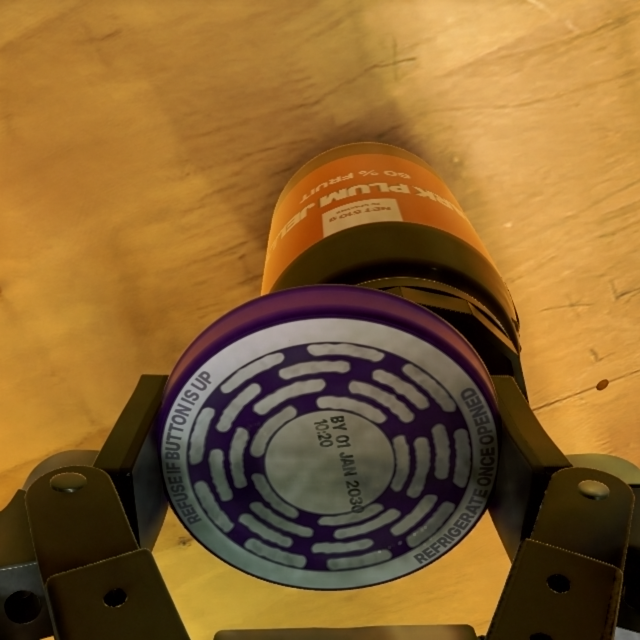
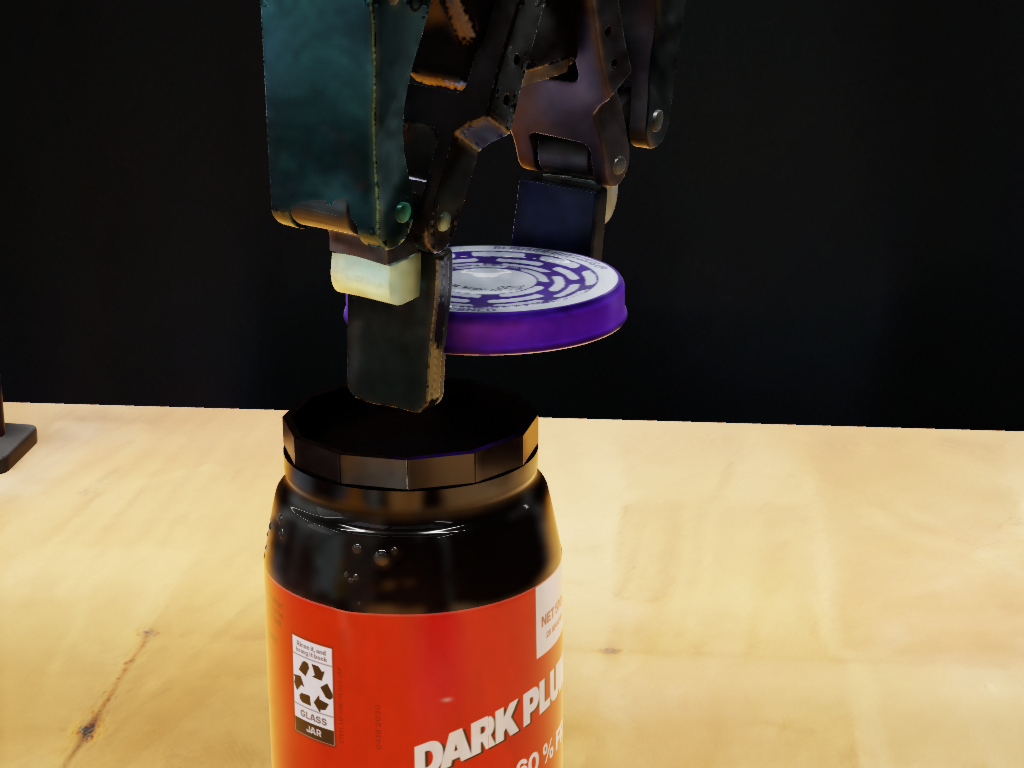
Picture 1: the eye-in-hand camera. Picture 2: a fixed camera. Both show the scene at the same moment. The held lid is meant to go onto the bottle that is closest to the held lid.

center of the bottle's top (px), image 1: (400, 416)
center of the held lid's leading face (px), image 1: (329, 437)
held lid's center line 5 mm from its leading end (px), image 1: (329, 453)
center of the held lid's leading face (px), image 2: (485, 315)
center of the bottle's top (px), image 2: (411, 414)
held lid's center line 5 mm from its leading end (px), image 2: (485, 294)
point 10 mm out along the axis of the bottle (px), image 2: (411, 374)
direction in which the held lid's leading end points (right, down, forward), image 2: [0.00, 0.95, 0.30]
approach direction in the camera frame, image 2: [0.00, 0.95, 0.31]
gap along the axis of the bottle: 21.5 mm
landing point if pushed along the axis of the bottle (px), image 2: (486, 401)
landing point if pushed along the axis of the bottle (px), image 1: (327, 380)
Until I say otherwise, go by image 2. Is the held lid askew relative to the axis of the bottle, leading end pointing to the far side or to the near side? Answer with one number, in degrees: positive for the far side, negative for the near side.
-1
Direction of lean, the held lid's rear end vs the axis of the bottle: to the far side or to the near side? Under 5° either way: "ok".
ok
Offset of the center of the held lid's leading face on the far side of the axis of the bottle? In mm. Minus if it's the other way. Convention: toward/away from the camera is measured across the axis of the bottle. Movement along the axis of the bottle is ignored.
8.9
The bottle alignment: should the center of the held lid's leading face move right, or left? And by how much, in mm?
17.6 mm left
